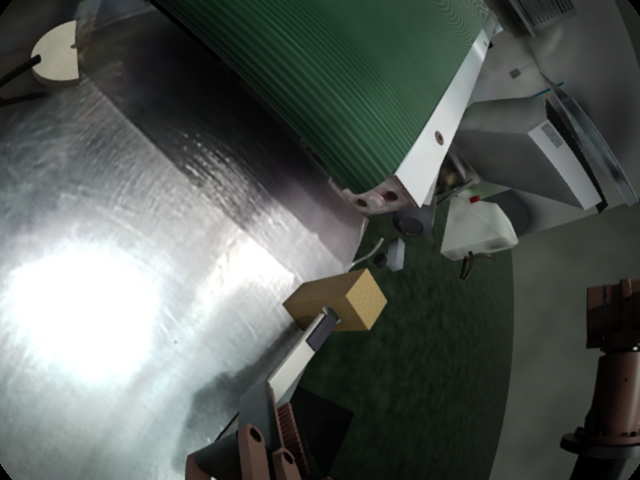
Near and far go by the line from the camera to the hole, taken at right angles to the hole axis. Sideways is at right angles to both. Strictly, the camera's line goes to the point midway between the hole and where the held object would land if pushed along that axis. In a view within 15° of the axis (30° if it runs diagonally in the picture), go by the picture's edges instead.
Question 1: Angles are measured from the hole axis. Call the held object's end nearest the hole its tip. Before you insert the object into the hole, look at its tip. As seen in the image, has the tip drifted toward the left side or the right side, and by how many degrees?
The left side, 2.1 degrees
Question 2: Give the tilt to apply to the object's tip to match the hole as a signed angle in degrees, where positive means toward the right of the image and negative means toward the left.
+2.1°
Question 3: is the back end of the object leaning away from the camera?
no
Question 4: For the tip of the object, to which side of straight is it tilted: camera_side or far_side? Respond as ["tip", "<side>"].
["tip", "far_side"]
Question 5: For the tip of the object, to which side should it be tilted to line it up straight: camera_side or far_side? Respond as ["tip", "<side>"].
["tip", "camera_side"]
